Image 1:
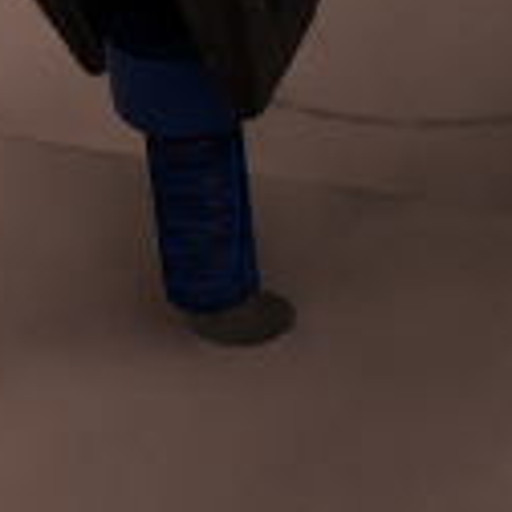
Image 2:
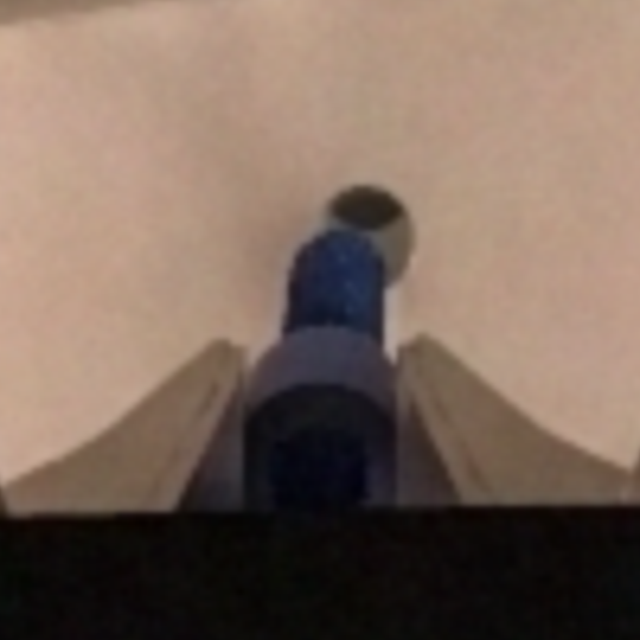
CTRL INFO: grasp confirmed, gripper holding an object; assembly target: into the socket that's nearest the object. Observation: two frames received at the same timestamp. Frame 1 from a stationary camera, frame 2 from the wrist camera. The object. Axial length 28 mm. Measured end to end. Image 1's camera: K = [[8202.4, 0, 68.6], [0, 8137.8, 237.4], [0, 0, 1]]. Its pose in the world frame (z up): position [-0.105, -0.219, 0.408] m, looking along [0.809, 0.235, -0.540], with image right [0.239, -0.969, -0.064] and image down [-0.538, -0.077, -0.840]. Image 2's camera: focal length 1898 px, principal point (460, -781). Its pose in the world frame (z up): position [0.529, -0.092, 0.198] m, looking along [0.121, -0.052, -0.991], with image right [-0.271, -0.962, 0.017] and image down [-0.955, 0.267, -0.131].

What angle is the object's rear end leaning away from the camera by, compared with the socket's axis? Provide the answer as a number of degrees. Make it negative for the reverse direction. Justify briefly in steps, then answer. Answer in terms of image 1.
Leading end at (211, 285)
20 mm back along its center line: (188, 97)
If it were straight, that would be at (198, 88)
The difference has a component of 7.8 px toward the camera
At about 6.18 px/mm, that's 7.8 / 6.18 = 1.3 mm
Its rear end leans asin(1.3 / 20) = 4° that way, so its leading end points away from the camera
Answer: -4
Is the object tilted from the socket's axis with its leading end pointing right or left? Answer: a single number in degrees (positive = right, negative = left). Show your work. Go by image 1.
Leading end at (211, 285)
20 mm back along its center line: (188, 97)
If it were straight, that would be at (198, 88)
The difference has a component of 11.0 px left
At about 11.85 px/mm, that's 11.0 / 11.85 = 0.9 mm
Its rear end leans asin(0.9 / 20) = 3° that way, so its leading end points right
Answer: +3
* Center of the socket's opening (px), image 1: (241, 316)
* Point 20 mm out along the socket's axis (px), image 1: (229, 121)
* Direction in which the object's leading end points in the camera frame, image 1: [0.11, 0.80, 0.59]
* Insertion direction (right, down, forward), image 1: [0.06, 0.84, 0.54]
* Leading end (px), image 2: (338, 274)
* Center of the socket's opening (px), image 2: (362, 240)
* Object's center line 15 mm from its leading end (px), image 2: (327, 371)
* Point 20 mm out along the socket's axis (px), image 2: (354, 344)
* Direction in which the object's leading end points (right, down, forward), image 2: [-0.01, 0.05, 1.00]
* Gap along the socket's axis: 3.6 mm
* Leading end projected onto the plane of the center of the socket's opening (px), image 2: (340, 257)
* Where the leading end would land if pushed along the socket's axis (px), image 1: (213, 319)
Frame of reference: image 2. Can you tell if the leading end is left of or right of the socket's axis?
Left
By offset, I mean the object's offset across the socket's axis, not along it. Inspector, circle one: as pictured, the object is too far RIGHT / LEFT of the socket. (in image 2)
Left
